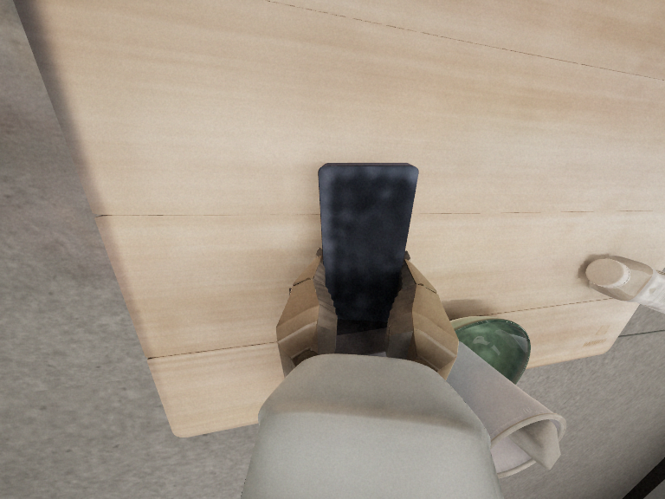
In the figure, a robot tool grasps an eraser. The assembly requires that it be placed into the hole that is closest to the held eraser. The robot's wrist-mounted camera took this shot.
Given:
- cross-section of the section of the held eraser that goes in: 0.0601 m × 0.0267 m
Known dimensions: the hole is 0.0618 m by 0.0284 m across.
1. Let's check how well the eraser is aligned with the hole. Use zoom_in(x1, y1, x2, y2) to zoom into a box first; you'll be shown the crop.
zoom_in(200, 140, 450, 390)
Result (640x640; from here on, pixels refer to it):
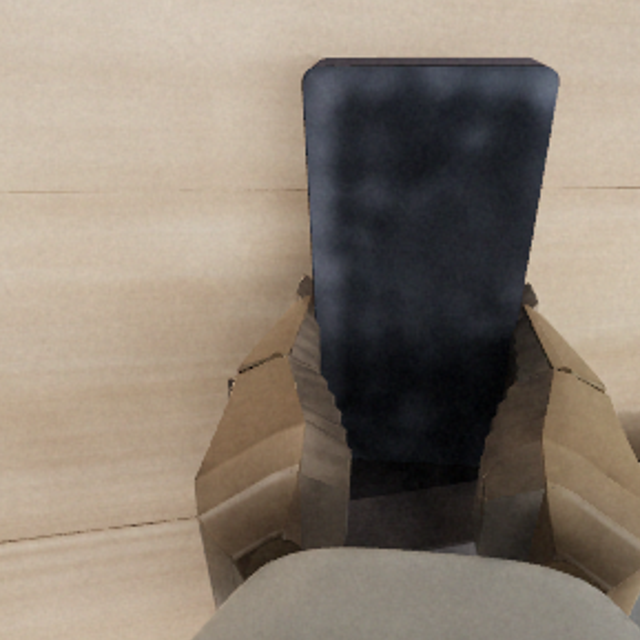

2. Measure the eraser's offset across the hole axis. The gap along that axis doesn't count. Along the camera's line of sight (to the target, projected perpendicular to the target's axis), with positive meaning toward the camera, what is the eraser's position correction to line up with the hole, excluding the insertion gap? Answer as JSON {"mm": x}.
{"mm": 8}

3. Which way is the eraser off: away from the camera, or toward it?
away

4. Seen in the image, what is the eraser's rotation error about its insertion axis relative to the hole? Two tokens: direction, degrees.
clockwise 18.0

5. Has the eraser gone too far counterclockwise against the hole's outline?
No

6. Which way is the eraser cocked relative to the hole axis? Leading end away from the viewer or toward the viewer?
Away
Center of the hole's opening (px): (405, 461)
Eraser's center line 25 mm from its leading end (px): (409, 380)
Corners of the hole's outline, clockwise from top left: (312, 447), (469, 426), (504, 476), (328, 504)
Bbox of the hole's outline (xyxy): [312, 426, 504, 504]
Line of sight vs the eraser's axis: 50.0 deg
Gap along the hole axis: 4 mm
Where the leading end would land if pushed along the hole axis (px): (405, 447)
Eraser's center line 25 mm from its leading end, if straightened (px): (410, 379)
